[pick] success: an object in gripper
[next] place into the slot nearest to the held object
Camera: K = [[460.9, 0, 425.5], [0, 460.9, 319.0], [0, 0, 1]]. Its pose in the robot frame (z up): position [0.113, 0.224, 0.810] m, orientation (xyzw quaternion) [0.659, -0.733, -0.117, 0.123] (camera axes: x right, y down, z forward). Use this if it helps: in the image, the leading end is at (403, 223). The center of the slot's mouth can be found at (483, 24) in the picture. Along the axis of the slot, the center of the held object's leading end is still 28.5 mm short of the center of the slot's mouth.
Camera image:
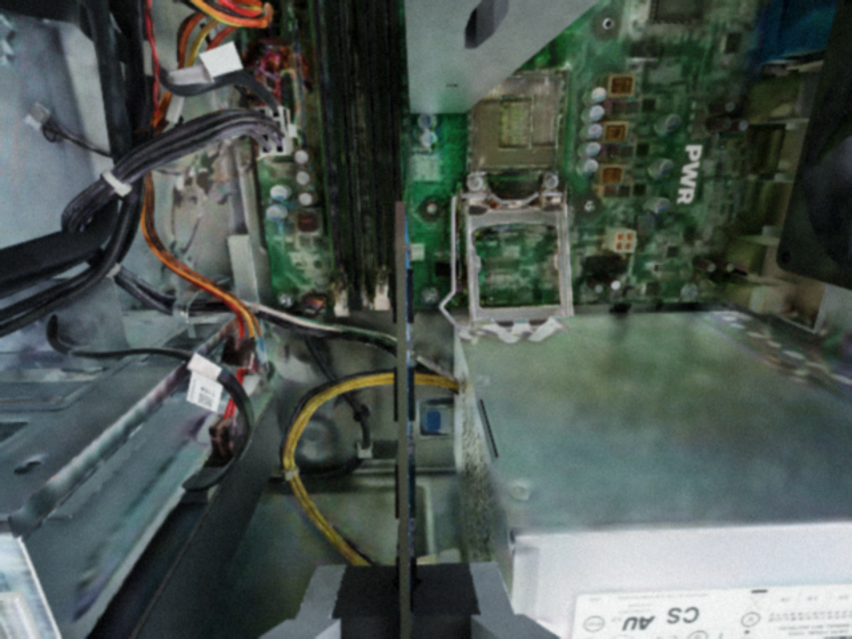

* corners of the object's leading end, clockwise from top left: (395, 201), (405, 201), (408, 238), (401, 238)
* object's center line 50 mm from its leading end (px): (406, 524)
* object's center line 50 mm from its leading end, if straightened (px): (410, 475)
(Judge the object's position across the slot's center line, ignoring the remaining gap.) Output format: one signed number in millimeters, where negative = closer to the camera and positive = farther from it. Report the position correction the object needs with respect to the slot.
2
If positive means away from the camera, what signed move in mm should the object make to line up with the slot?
+2 mm
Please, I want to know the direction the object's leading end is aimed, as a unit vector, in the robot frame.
[0.94, -0.09, -0.32]
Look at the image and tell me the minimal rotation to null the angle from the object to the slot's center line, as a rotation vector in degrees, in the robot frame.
[-2, -18, 0]
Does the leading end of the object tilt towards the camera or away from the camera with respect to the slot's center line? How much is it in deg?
away, 19 deg
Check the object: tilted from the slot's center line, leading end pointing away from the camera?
yes
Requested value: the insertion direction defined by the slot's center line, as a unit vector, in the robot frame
[1.00, -0.09, 0.00]
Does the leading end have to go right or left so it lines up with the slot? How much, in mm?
right, 12 mm
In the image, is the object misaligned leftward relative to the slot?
Yes
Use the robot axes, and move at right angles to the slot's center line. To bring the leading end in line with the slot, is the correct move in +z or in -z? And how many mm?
-z, 1 mm
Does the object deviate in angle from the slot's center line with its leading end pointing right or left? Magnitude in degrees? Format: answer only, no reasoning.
left, 1 deg
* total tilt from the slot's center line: 19 deg
